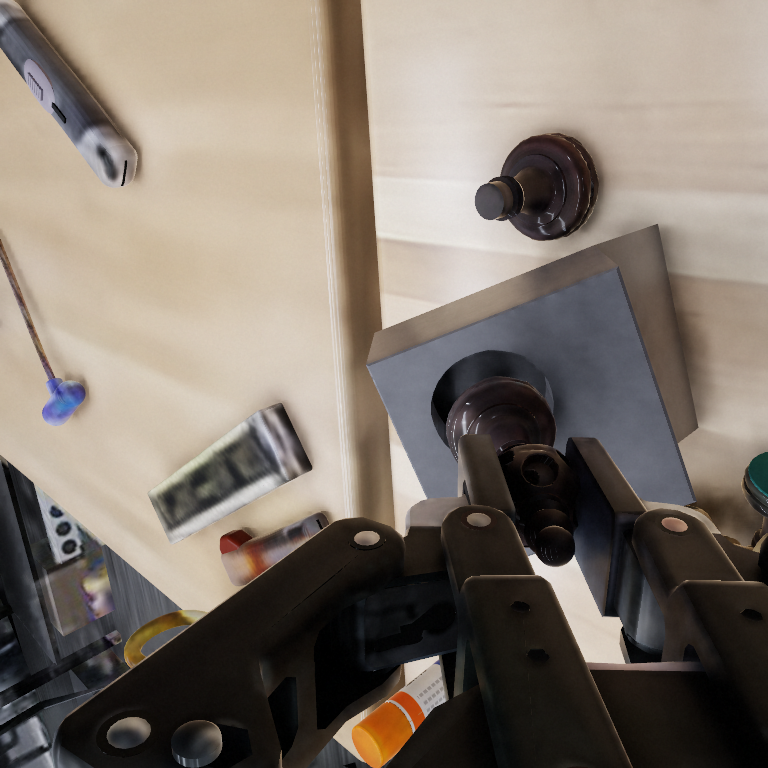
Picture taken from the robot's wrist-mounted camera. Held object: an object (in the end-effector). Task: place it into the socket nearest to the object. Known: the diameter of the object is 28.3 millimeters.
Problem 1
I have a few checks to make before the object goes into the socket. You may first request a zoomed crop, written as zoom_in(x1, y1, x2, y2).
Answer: zoom_in(350, 300, 710, 660)
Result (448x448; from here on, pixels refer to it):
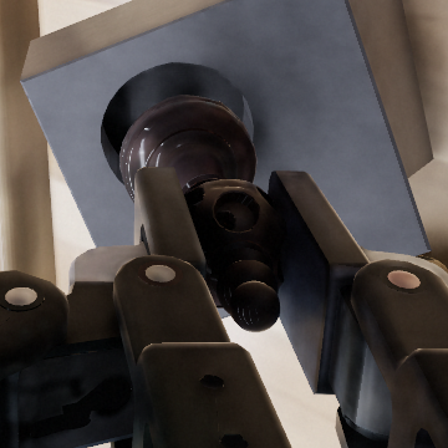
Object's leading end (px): [184, 156]
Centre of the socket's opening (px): [176, 134]
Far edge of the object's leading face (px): [196, 215]
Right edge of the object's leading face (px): [249, 141]
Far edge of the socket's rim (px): [190, 203]
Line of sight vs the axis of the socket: 22°
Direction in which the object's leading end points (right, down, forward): [-0.03, -0.28, 0.96]
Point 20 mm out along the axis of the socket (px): [184, 171]
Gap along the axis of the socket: 4.6 mm
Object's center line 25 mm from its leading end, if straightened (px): [194, 207]
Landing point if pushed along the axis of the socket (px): [182, 148]
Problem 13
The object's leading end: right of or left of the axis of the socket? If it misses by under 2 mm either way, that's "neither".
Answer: neither
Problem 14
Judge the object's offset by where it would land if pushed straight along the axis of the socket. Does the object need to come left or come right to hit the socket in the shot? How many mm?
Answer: Left, 0.7 mm
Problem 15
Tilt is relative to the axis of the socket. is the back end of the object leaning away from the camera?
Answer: no
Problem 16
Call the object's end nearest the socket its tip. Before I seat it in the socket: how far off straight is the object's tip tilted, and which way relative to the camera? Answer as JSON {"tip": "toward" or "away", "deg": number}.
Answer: {"tip": "away", "deg": 2}
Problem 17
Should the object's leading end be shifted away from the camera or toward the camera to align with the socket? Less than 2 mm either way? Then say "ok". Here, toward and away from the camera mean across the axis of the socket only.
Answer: Toward
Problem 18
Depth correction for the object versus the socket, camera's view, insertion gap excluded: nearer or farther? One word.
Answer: nearer
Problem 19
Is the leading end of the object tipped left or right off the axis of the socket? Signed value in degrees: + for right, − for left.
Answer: -6
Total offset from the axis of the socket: 3.5 mm
